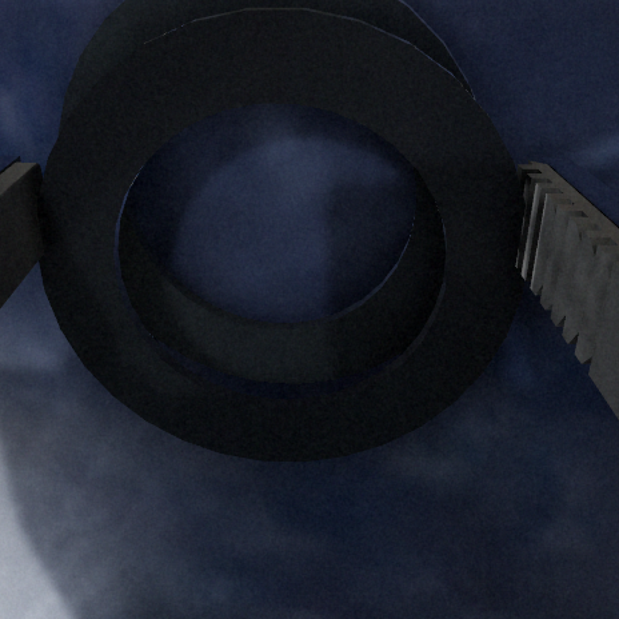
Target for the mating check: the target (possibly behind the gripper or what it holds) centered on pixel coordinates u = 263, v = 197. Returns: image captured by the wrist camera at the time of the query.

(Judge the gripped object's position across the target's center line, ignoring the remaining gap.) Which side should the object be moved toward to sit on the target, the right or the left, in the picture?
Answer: left
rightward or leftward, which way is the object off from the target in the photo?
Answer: rightward
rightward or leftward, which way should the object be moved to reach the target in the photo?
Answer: leftward
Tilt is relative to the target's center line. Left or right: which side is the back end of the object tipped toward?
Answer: Right
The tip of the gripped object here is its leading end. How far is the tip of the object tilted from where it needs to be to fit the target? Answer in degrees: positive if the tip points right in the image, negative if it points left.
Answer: -9°
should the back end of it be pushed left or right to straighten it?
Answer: left
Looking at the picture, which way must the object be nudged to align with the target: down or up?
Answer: Up
